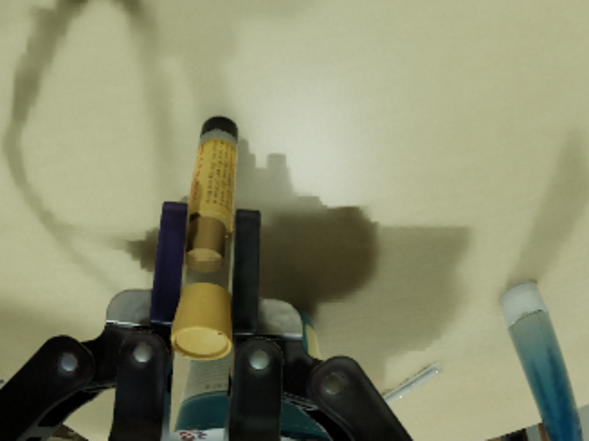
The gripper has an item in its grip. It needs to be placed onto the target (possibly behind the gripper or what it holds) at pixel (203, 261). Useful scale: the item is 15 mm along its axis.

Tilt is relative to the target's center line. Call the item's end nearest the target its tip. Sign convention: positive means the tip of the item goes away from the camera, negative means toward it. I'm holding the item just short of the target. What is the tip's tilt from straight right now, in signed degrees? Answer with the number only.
7
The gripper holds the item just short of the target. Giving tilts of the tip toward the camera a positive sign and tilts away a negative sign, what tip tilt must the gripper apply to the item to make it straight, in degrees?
+7°
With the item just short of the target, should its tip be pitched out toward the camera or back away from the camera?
Out toward the camera
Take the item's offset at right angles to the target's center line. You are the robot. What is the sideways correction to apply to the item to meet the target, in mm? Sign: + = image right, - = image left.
-1.6 mm
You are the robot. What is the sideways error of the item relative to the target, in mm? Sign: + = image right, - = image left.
+1.6 mm
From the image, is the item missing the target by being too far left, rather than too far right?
No
